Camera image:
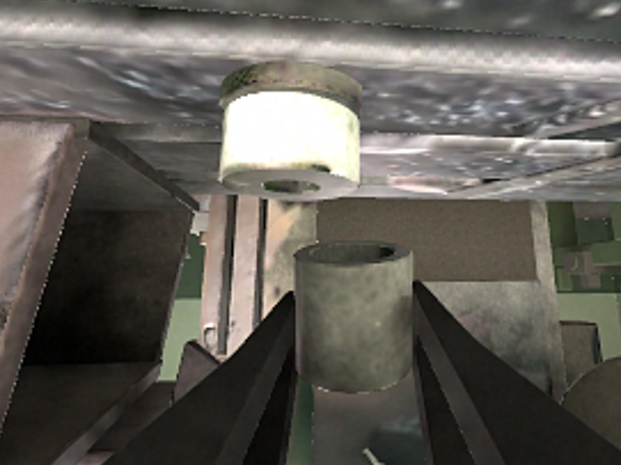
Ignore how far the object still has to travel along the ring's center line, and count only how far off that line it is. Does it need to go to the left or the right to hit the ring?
left
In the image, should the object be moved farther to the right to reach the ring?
No
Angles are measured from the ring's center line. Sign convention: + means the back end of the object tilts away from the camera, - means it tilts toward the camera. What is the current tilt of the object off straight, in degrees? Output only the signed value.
+16
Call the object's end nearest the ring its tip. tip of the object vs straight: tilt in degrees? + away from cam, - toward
-16°
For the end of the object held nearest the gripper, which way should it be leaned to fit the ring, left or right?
left
